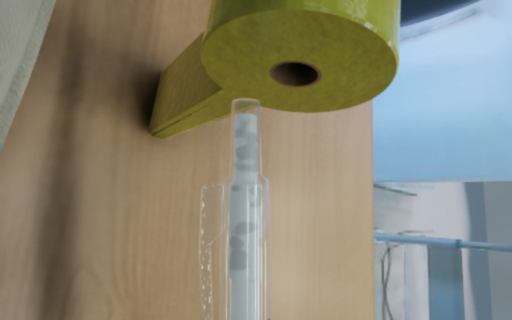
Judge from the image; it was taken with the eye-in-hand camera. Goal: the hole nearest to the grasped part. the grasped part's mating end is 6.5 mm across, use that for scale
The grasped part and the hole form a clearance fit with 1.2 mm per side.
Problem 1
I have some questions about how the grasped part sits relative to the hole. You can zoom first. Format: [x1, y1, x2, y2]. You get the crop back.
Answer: [120, 20, 380, 280]
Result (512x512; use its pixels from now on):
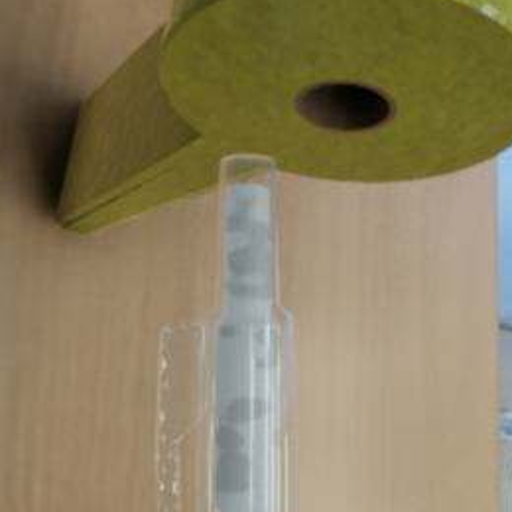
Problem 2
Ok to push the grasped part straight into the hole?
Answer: Not yet. Tilt the grasped part's back end 8° left and 9° to the near side, pivoting on its leading end. Move the grasped part 9.1 mm right and 1.8 mm to the near side. Then guide it straight in.
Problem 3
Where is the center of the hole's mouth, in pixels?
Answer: x=344, y=108
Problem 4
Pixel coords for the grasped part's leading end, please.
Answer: x=247, y=158
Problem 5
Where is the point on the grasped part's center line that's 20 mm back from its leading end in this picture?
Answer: x=248, y=356
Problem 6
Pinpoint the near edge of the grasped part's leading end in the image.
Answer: x=247, y=150
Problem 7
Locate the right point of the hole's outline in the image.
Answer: x=389, y=113
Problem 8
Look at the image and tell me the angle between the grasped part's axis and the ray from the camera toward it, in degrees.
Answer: 75
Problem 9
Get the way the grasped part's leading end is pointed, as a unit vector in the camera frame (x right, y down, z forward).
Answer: [0.00, -1.00, 0.09]
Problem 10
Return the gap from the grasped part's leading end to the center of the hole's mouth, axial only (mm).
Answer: 6.0
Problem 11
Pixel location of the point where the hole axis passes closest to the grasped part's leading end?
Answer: x=338, y=162
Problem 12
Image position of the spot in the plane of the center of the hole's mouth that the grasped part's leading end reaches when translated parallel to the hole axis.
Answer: x=255, y=105
